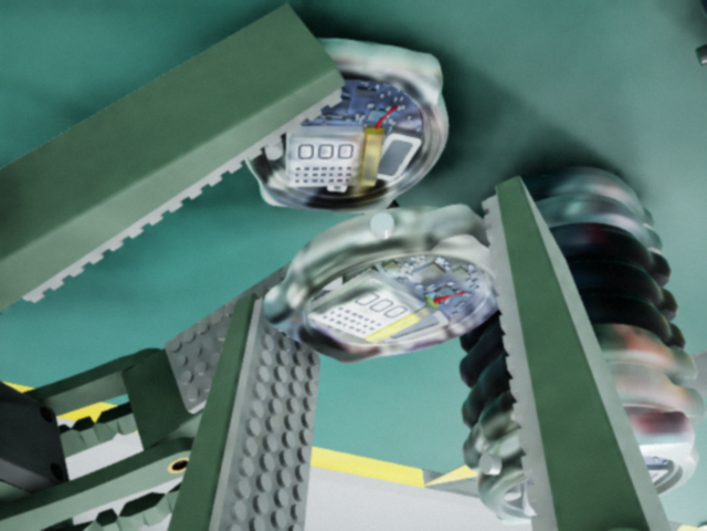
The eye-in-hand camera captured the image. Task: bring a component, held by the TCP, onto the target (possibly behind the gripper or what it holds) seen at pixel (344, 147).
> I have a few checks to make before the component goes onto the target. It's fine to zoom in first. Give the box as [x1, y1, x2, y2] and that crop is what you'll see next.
[160, 0, 600, 440]
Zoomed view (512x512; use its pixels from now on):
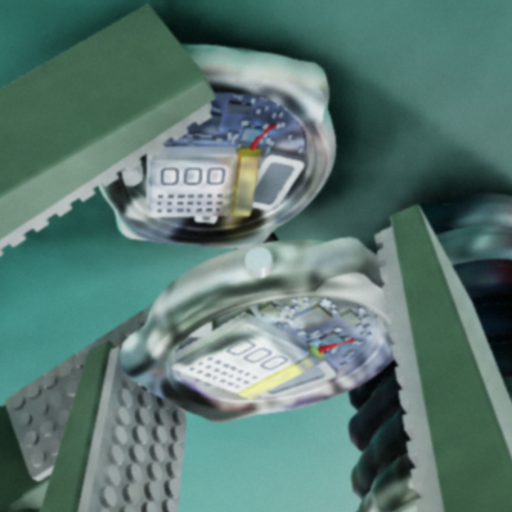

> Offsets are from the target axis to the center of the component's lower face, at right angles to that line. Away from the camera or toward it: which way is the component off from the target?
away

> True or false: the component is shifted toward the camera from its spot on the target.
False

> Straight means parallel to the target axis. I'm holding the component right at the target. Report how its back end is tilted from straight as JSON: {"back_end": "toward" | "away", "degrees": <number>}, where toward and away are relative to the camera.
{"back_end": "away", "degrees": 3}

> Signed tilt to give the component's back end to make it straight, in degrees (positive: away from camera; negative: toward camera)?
-3°

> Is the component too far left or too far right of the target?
right

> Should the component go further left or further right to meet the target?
left
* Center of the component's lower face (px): (270, 312)
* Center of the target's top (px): (214, 172)
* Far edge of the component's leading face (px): (275, 369)
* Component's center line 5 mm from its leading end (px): (275, 336)
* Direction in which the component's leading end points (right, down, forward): [-0.14, -0.84, 0.53]
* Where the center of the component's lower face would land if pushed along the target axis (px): (251, 191)
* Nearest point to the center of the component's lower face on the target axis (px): (230, 295)
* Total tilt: 4°
